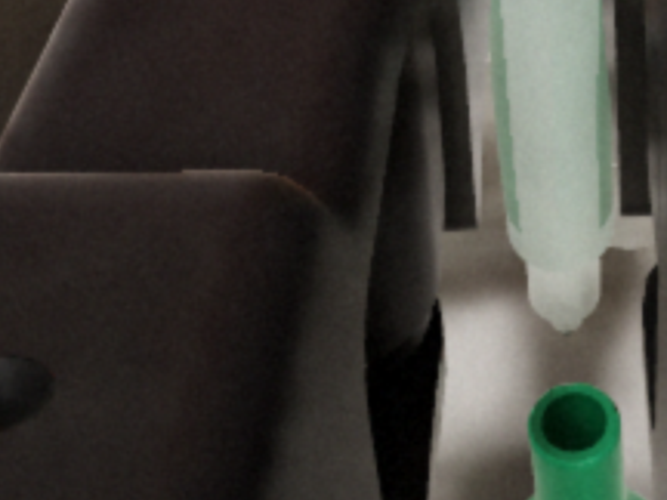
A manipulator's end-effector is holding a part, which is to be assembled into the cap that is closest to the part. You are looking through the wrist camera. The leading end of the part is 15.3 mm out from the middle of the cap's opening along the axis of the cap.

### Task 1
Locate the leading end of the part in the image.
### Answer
(566, 331)
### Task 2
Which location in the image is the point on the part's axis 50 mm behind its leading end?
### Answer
(551, 43)
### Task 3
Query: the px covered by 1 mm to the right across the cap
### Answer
9.2
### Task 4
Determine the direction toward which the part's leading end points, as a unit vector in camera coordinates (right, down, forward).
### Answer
[0.00, 0.61, 0.79]
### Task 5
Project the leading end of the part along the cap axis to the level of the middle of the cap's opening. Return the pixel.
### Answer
(573, 407)
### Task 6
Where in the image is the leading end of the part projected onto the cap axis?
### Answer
(566, 346)
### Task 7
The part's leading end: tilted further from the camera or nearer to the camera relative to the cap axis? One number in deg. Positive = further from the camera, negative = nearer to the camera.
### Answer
6
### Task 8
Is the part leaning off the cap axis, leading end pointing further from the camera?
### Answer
Yes
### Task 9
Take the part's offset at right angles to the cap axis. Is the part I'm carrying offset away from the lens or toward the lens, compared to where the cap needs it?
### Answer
It's offset away from the lens.
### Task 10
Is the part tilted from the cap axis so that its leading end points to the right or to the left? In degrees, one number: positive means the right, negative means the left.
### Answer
-1
